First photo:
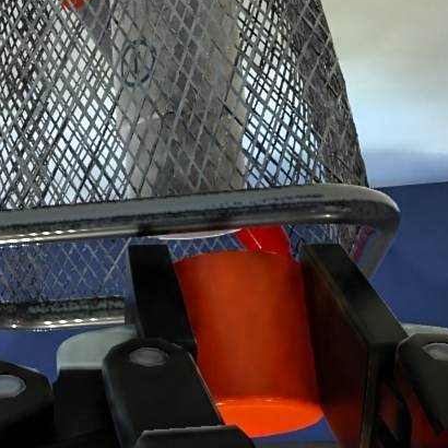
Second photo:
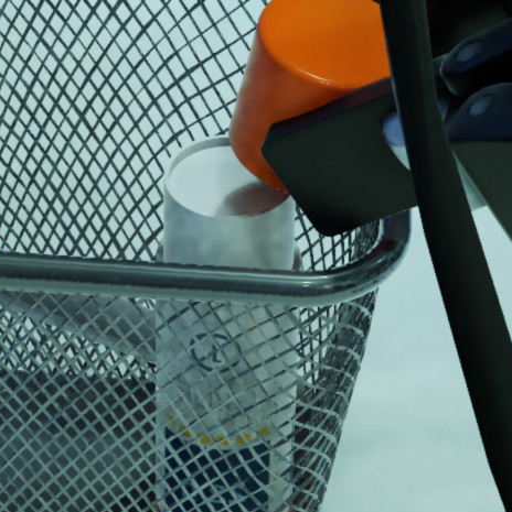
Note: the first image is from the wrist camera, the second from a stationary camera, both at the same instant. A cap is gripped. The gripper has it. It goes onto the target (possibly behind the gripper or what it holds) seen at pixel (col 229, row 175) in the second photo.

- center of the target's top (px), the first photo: (189, 226)
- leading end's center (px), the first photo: (227, 278)
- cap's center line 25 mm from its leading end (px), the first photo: (242, 421)
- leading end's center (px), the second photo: (304, 145)
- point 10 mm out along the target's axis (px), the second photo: (231, 132)
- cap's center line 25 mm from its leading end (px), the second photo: (336, 35)
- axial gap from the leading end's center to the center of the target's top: 13.2 mm
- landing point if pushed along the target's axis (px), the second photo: (302, 203)
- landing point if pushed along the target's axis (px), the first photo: (220, 207)
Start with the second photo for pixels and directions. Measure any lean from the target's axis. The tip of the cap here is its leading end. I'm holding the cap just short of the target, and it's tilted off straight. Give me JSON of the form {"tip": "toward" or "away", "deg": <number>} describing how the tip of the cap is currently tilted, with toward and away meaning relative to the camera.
{"tip": "away", "deg": 2}
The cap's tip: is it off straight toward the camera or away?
Away, by 2°.
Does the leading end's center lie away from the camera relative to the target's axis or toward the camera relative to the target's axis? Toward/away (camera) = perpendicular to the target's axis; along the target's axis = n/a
toward
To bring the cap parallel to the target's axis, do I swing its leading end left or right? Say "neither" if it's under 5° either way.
right
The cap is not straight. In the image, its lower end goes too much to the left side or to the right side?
left
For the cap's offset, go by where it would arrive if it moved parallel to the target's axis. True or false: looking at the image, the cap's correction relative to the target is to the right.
False
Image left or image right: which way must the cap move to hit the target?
Image left
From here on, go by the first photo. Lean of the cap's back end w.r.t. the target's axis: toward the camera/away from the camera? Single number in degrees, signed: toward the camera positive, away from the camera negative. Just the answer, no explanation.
10
